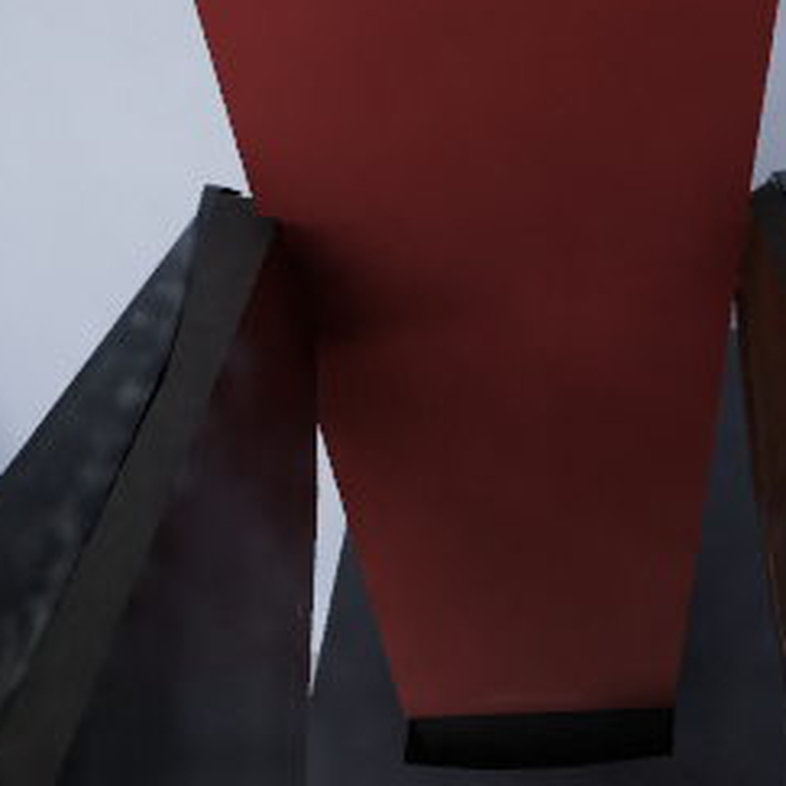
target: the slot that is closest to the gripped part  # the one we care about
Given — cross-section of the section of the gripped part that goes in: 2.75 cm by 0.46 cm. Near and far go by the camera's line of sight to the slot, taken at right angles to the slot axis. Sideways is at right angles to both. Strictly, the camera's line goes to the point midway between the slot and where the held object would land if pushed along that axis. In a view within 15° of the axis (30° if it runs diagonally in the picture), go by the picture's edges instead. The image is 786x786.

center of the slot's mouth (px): (536, 739)
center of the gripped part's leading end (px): (537, 694)
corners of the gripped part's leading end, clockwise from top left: (404, 680), (669, 669), (673, 708), (404, 719)
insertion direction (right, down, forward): [0.29, 0.72, 0.62]
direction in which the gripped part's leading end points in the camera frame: [0.08, 0.59, 0.80]
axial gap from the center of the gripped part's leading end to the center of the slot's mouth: 8.5 mm
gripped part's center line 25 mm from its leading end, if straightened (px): (468, 551)
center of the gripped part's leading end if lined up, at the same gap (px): (515, 697)
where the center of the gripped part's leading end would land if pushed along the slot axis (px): (558, 736)

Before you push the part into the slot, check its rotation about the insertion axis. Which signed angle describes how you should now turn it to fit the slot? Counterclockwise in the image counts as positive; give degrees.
-6°

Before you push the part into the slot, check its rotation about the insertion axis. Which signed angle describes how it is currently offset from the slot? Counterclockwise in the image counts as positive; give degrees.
+6°

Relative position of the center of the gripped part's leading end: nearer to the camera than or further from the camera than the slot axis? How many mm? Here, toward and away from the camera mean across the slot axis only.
0.9 mm nearer

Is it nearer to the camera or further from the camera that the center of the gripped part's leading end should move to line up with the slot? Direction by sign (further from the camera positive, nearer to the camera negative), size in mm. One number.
0.9

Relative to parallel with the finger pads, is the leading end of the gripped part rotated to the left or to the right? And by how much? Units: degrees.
0 degrees

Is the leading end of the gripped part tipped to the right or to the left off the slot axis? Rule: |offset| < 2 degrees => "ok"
left

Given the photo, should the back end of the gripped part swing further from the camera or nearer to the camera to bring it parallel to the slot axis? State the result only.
further
